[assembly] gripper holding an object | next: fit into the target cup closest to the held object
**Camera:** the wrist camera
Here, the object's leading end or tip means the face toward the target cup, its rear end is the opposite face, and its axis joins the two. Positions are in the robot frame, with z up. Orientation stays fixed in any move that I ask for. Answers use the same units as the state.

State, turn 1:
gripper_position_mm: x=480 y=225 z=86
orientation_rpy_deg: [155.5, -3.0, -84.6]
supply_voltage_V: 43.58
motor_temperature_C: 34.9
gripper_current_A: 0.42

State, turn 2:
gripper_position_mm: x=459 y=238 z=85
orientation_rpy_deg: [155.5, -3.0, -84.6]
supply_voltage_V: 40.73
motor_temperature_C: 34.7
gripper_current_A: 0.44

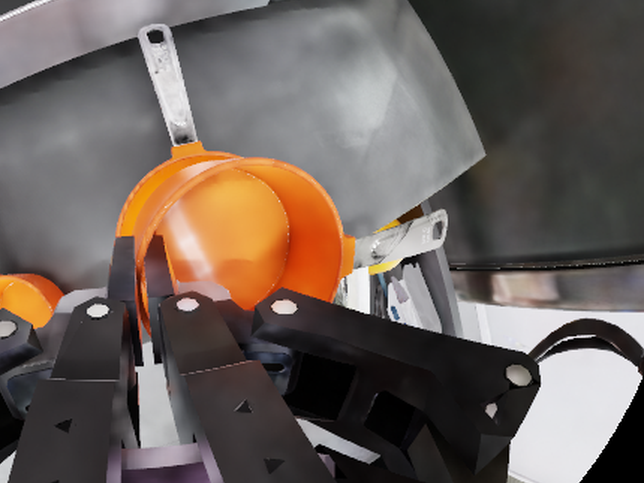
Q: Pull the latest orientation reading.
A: [155.5, -3.0, -84.6]

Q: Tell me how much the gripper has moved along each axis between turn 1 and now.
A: x=-21 y=13 z=-1
